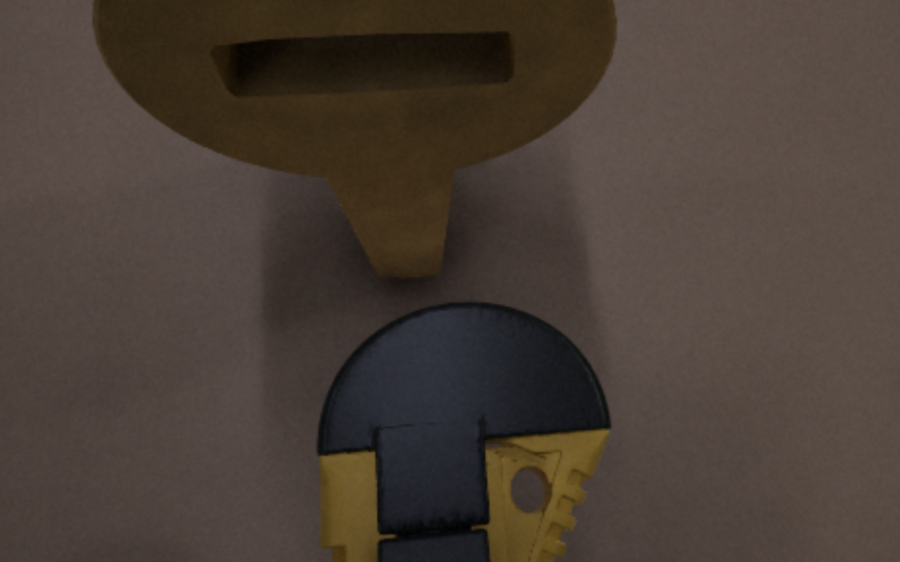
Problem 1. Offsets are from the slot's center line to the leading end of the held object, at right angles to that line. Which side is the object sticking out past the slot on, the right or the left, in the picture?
right
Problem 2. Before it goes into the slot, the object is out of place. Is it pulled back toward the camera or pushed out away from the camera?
Pushed out
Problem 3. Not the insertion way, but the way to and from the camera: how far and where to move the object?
15.2 mm closer to the camera
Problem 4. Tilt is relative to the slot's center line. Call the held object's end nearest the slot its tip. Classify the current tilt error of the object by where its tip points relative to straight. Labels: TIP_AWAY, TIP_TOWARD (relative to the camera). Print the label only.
TIP_TOWARD
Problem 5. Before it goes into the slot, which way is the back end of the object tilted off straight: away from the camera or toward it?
The back end is tilted 6° away from the camera.
